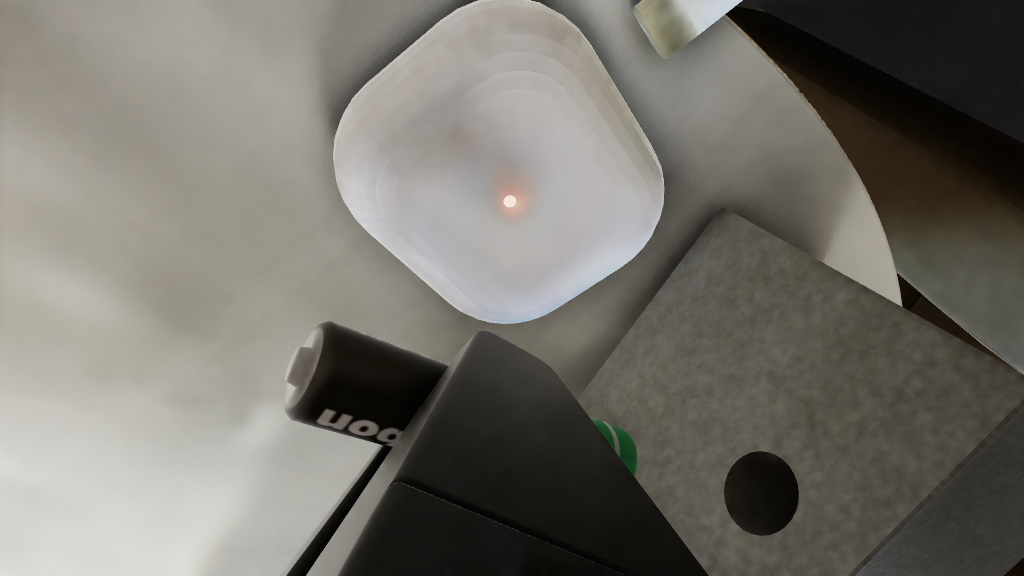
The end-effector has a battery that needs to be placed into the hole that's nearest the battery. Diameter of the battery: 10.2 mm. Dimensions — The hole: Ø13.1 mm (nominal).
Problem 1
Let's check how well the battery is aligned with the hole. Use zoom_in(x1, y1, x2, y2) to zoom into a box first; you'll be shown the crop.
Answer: zoom_in(500, 256, 820, 576)
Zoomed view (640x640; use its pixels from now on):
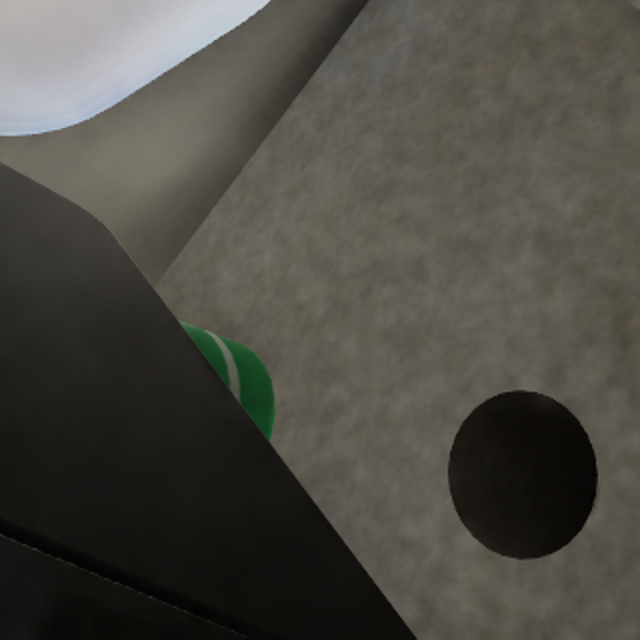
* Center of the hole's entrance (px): (518, 472)
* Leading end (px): (223, 418)
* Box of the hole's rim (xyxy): [448, 391, 596, 559]
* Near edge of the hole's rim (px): (595, 497)
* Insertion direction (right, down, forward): [0.79, 0.38, 0.48]
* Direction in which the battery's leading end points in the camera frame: [0.79, 0.37, 0.49]
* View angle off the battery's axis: 46 degrees
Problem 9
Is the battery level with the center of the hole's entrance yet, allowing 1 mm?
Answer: No
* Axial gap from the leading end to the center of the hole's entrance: 31.8 mm
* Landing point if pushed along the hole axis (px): (500, 511)
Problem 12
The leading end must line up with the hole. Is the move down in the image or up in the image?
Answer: Up
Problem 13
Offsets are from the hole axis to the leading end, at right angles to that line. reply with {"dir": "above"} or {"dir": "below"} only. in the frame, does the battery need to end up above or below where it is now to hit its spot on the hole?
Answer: {"dir": "above"}
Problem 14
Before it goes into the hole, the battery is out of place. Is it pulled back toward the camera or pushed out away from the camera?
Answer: Pushed out
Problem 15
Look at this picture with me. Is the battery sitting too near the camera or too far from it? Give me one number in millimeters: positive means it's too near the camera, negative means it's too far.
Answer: -0.8 mm
